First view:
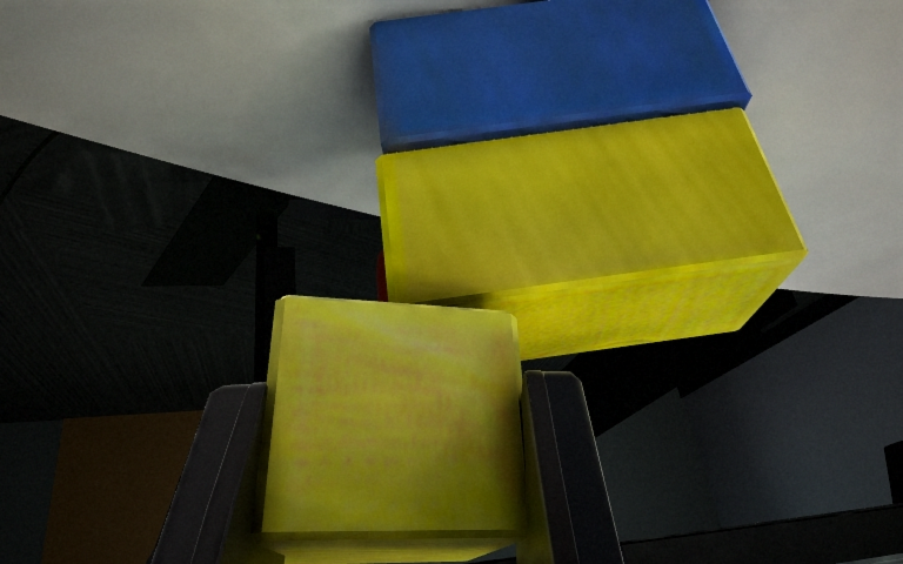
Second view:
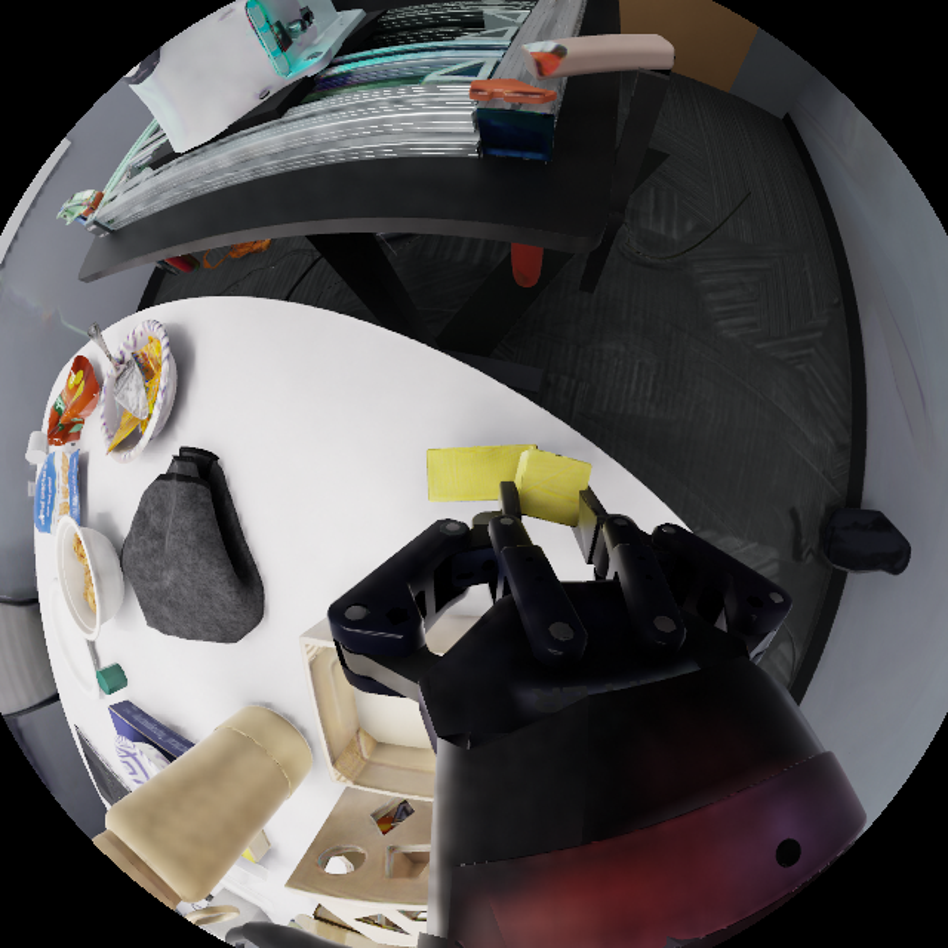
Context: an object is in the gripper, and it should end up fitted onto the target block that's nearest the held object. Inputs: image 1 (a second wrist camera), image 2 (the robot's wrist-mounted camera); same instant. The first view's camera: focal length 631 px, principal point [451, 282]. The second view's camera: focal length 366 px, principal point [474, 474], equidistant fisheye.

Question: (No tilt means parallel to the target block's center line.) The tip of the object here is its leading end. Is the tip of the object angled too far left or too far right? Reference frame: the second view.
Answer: Too far left
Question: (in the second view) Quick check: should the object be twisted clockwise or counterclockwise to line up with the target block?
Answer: counterclockwise
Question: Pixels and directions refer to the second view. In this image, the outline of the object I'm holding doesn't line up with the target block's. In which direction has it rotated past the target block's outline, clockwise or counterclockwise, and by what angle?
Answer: Clockwise, 16.3°.
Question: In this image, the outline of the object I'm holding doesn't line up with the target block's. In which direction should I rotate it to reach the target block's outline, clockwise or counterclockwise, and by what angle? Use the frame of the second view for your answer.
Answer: Counterclockwise, 16.3°.
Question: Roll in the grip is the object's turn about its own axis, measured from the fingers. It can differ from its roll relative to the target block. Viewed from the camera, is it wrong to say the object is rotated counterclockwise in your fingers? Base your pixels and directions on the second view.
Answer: Yes
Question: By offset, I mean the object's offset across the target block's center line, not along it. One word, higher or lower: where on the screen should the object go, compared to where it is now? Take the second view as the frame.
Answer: higher
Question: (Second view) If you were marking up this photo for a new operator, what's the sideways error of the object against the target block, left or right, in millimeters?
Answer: Right, 31.5 mm
